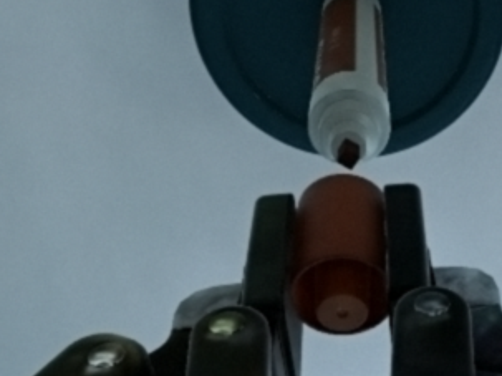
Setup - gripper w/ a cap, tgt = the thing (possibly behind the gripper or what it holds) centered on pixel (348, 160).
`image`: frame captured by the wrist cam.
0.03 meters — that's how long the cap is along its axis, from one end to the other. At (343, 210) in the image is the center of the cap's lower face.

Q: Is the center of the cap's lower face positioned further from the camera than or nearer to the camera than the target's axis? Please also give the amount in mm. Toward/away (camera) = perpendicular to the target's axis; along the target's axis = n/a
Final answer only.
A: 8 mm further
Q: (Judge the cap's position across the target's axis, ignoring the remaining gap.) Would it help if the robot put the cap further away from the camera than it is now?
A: No
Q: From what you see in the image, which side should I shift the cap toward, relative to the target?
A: The right
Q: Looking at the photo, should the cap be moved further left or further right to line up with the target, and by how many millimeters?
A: Further right, 1 mm
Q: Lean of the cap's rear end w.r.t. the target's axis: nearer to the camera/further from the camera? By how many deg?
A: 11° further
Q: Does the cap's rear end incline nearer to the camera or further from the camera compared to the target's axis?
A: further
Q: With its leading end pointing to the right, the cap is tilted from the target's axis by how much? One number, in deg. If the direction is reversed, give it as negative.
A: -1
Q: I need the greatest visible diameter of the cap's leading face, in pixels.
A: 92
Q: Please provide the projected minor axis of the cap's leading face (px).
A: 73
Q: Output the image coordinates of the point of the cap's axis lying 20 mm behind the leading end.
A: (342, 275)
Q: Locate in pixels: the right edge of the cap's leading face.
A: (389, 211)
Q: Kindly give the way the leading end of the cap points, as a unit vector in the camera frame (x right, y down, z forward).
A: [-0.07, -0.64, 0.77]
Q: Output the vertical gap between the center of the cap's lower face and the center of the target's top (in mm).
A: 7
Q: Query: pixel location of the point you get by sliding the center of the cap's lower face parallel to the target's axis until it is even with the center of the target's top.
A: (343, 194)
